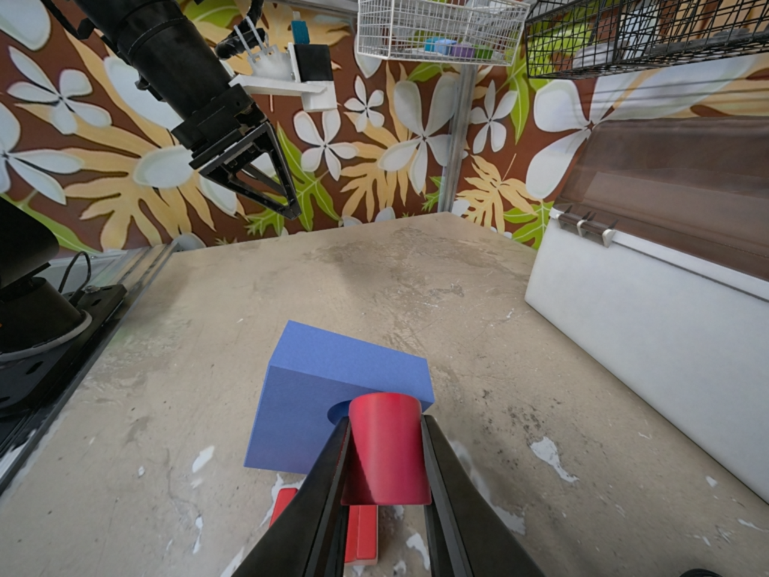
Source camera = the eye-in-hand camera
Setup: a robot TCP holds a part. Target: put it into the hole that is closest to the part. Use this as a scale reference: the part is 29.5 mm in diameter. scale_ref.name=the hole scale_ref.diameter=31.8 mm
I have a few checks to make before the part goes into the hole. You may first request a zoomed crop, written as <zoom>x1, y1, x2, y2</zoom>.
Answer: <zoom>250, 280, 540, 570</zoom>
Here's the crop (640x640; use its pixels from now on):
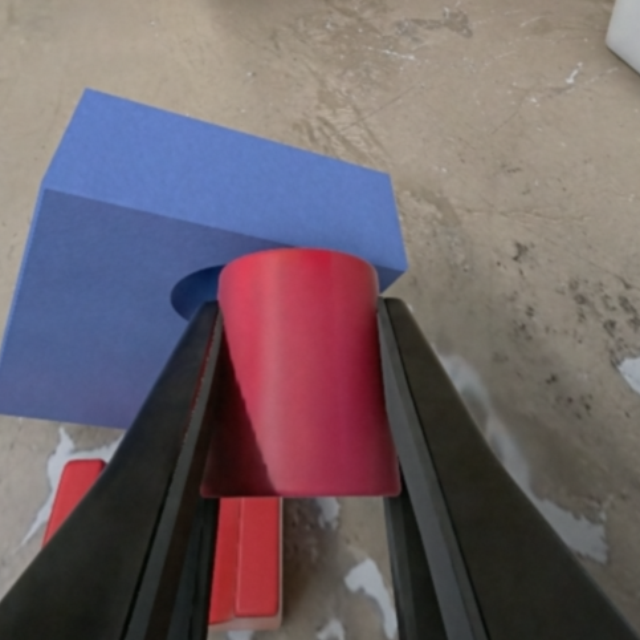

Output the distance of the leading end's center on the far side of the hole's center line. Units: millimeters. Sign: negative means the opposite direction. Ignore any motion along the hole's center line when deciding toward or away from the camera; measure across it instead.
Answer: -23

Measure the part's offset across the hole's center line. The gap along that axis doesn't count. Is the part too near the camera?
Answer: Yes

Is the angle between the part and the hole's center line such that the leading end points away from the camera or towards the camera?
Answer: towards

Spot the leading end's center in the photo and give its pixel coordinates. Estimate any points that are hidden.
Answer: (298, 274)

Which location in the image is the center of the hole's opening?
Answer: (242, 301)

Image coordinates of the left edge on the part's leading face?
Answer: (219, 274)

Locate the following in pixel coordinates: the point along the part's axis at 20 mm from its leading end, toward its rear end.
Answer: (299, 408)

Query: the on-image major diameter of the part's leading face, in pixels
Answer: 157

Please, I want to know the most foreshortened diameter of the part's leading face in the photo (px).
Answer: 51

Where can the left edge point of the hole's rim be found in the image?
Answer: (170, 301)

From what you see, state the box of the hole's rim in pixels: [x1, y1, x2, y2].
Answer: [170, 264, 313, 333]

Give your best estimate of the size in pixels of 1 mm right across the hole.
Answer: 4.5

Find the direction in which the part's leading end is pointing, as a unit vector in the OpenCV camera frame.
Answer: [-0.01, -0.72, 0.69]

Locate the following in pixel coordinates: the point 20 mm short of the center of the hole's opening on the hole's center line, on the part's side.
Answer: (234, 411)

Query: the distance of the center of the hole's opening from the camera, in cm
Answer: 12.9 cm

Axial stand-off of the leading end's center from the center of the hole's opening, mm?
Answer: 6 mm

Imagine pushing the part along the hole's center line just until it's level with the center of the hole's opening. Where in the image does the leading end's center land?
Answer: (297, 246)
